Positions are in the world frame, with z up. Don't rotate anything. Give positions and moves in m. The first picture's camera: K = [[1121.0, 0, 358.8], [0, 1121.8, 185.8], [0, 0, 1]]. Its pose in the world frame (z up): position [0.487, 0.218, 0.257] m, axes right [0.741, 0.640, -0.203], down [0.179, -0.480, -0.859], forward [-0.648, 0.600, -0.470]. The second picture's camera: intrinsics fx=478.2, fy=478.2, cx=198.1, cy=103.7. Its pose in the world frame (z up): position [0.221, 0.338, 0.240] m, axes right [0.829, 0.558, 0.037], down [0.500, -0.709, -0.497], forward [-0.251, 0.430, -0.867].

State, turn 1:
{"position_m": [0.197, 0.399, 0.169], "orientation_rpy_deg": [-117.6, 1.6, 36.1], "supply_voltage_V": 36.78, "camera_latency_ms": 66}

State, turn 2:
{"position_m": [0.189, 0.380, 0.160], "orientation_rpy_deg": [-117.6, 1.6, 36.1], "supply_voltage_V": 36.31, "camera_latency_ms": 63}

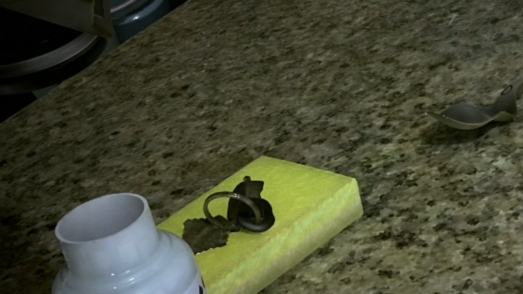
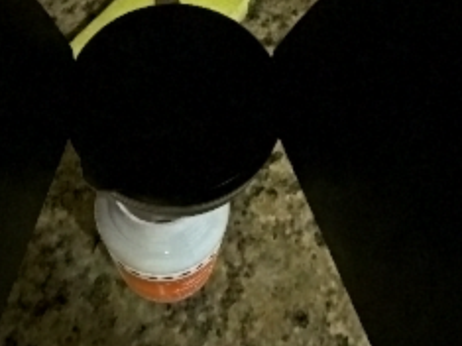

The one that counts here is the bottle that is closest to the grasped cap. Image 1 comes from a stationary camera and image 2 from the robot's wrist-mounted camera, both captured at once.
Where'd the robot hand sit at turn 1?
[0.197, 0.399, 0.169]

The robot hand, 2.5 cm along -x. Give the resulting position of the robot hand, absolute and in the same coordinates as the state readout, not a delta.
[0.164, 0.380, 0.160]

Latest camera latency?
63 ms

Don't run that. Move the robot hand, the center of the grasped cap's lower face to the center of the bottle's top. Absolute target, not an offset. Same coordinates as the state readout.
[0.179, 0.386, 0.099]
